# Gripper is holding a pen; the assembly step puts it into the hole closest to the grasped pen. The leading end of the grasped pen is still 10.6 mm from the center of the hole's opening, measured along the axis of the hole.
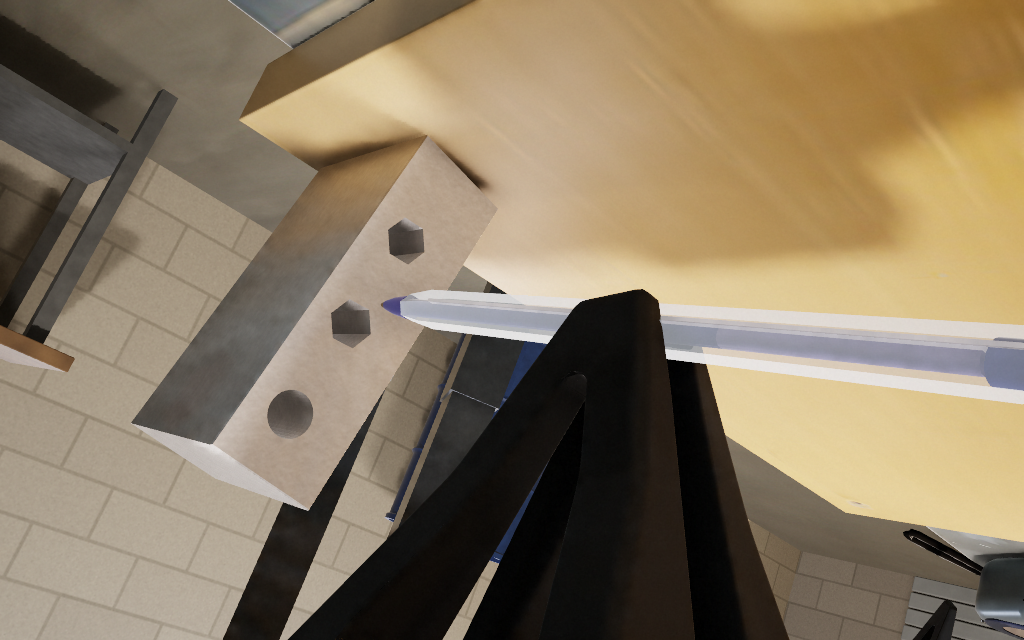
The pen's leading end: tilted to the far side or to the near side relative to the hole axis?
Far side
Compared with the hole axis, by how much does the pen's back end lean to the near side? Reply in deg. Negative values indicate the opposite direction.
2.5
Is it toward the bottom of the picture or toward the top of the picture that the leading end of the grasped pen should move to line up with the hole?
Down
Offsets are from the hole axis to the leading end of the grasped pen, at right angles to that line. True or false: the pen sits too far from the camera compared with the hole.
True
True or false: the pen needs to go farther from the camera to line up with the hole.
False
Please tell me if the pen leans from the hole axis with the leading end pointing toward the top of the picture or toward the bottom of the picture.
Up
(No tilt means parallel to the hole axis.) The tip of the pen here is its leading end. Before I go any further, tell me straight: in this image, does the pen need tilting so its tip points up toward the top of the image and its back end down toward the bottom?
No
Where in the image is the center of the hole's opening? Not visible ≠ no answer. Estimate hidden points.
[351, 323]
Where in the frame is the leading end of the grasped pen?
[382, 304]
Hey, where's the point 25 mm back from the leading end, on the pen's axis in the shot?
[439, 310]
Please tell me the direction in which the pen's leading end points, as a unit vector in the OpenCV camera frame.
[-0.59, -0.06, 0.81]
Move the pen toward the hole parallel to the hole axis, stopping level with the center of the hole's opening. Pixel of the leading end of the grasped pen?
[359, 305]
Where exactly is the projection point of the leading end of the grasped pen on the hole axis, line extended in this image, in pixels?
[373, 323]
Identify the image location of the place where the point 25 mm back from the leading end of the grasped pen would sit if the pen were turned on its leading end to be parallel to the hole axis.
[444, 301]
